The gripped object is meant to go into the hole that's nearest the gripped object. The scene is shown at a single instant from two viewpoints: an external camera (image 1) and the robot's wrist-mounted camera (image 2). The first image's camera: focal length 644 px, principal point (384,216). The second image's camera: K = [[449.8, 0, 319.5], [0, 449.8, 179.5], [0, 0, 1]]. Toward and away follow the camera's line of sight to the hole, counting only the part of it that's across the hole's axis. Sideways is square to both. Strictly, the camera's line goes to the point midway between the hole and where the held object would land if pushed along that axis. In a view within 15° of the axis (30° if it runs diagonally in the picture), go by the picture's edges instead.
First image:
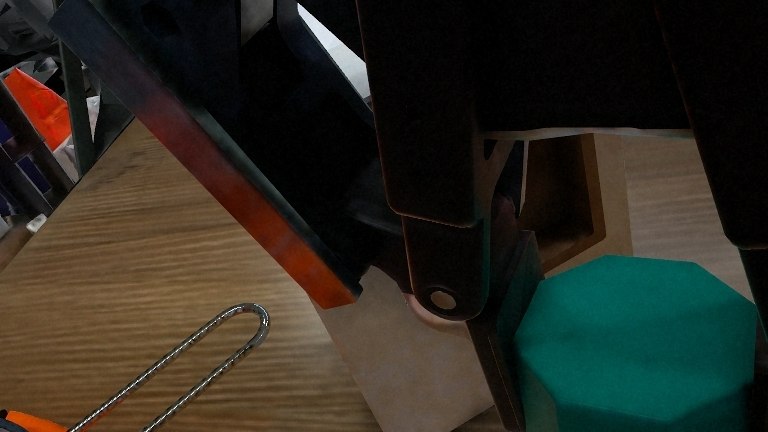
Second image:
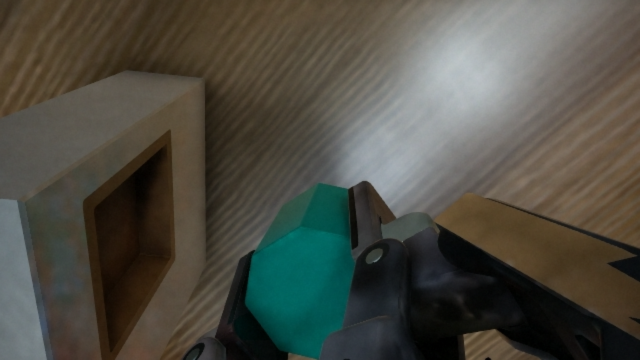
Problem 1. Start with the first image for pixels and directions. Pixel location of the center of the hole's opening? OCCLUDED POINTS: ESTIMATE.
(514,206)
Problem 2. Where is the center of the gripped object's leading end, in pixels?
(579,344)
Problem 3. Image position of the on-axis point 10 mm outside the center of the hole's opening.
(539,226)
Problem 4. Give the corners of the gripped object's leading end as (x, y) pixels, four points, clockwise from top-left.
(526,284), (613,249), (623,394), (549,427)
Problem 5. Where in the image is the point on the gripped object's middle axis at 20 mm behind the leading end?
(640,411)
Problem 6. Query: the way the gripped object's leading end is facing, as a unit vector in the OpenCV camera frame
[-0.29, -0.43, 0.85]
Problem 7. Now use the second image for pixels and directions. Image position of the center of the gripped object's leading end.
(265,250)
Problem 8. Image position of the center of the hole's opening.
(141,238)
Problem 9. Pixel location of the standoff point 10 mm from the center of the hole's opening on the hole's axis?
(177,241)
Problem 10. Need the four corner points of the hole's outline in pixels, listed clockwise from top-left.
(93,208), (166,143), (171,256), (110,354)
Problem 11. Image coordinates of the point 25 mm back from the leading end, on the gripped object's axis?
(345,268)
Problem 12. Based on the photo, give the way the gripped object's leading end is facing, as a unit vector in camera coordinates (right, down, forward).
[-0.98, -0.21, 0.06]
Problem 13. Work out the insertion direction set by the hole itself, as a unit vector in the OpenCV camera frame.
[-0.99, -0.10, 0.00]
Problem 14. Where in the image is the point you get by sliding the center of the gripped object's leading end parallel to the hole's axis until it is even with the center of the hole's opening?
(160,239)
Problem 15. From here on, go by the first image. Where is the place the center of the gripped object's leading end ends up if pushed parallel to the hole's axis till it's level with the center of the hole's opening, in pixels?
(496,261)
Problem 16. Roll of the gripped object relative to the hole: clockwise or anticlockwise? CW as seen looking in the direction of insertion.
Clockwise
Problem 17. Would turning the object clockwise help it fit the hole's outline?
No.
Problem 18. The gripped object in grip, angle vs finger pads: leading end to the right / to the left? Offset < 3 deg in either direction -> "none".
Left
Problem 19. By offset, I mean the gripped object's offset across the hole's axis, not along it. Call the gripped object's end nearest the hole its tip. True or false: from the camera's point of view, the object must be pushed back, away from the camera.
False
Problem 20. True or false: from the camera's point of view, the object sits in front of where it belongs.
False
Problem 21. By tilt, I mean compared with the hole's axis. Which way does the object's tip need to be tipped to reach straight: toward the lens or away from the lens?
Toward the lens, by 7°.
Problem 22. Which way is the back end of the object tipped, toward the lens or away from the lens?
Toward the lens
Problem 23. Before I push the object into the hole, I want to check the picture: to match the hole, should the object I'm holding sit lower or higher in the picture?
higher
